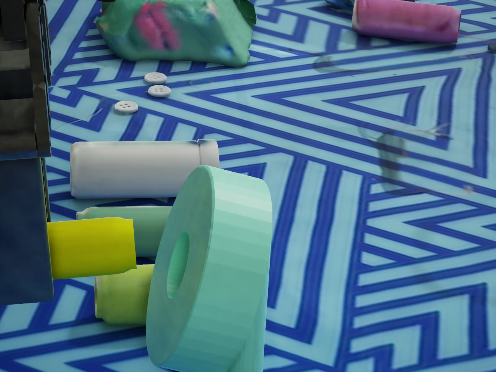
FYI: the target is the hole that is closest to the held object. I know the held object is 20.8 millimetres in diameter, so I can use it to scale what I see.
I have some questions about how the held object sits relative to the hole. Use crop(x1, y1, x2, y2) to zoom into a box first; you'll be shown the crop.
crop(0, 150, 200, 350)
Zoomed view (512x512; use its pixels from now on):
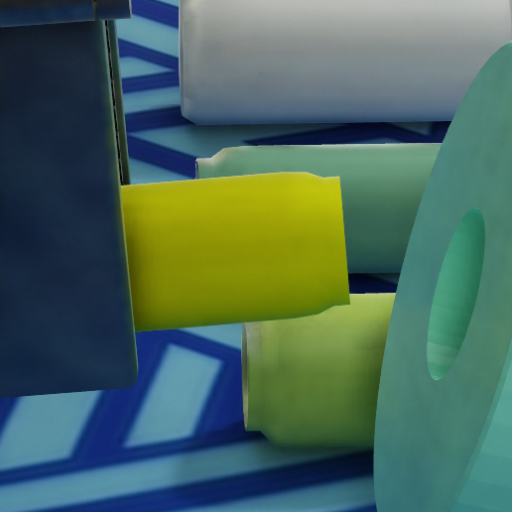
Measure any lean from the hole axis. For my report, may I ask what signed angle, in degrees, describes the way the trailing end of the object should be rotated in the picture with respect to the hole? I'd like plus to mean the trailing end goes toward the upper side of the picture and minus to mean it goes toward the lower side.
+18°
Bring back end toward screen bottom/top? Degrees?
Toward screen top, 18°
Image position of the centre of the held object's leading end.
(344, 240)
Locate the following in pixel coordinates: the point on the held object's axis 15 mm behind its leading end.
(239, 249)
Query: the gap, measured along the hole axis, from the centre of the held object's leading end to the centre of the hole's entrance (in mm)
16
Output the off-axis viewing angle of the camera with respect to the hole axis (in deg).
76
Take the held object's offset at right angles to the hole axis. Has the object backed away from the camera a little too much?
Yes
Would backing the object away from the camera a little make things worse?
Yes
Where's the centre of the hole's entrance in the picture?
(455, 293)
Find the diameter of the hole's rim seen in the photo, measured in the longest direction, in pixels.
177
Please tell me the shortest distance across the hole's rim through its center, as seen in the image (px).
42
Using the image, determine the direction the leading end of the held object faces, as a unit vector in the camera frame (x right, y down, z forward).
[0.99, -0.08, 0.07]
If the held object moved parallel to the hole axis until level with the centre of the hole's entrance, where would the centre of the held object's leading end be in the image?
(454, 266)
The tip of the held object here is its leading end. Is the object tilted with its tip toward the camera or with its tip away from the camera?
It's tilted 12° with its tip toward the camera.
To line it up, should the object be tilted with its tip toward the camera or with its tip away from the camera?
Tilt it 12° with its tip away from the camera.
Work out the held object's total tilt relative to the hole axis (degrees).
22
